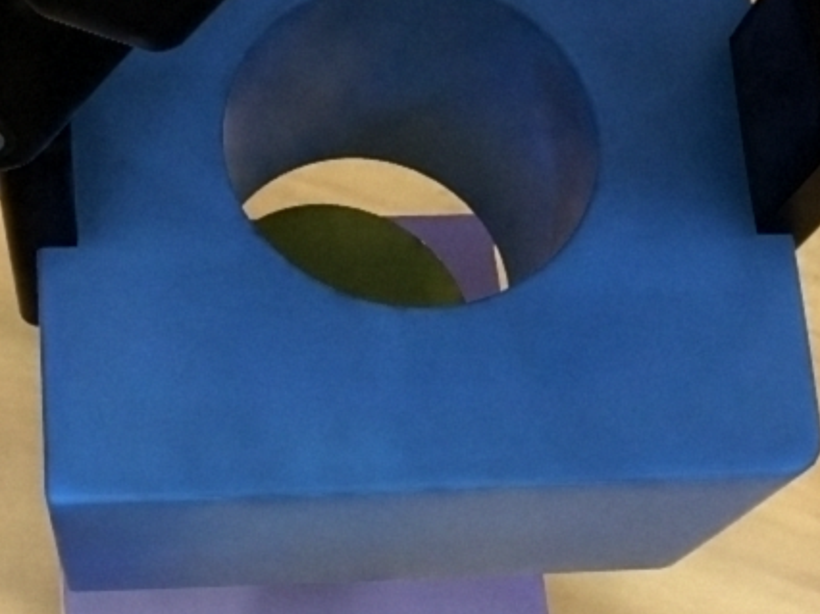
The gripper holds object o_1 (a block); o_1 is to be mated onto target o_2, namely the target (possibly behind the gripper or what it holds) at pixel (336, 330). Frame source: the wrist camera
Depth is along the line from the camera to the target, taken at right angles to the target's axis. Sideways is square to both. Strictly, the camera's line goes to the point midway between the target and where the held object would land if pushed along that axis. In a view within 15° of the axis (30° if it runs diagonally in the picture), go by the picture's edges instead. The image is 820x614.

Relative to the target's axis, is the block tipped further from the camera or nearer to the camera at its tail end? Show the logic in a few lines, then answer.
If it were straight, the block would be seen about 28° from end-on
It's seen about 26° from end-on
Its tail end leans 28 - 26 = 2° nearer to the camera, so its leading end points further from the camera
Answer: Nearer
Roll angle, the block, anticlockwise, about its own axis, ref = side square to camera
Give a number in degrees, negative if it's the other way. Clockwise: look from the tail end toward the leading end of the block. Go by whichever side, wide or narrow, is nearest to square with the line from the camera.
22
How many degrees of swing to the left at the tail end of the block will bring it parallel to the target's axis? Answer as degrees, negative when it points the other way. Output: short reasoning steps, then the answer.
Leading end at [355, 291]
30 mm back along its center line: [395, 173]
If it were straight, that would be at [415, 173]
The difference has a component of 17.1 px to the left
At about 9.36 px/mm, that's 17.1 / 9.36 = 1.8 mm
Its tail end leans asin(1.8 / 30) = 3° that way, so its leading end points to the right
Answer: -3
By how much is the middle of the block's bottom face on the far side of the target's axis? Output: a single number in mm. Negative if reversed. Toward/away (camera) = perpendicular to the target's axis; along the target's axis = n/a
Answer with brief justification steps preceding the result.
Leading end at [355, 291], target at [336, 330]
Gap along the axis ≈ 8.8 mm
Pushed straight on, it lands at [341, 319]
Its miss has a component of 11.9 px further from the camera
Scale that way ≈ 6.81 px/mm
Offset = 11.9 / 6.81 = 1.7 mm
Answer: 1.7
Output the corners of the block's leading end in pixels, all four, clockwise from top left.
[51, 42], [609, 25], [694, 569], [65, 594]
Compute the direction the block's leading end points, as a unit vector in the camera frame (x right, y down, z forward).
[-0.01, 0.28, 0.96]
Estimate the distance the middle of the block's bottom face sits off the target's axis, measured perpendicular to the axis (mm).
1.8
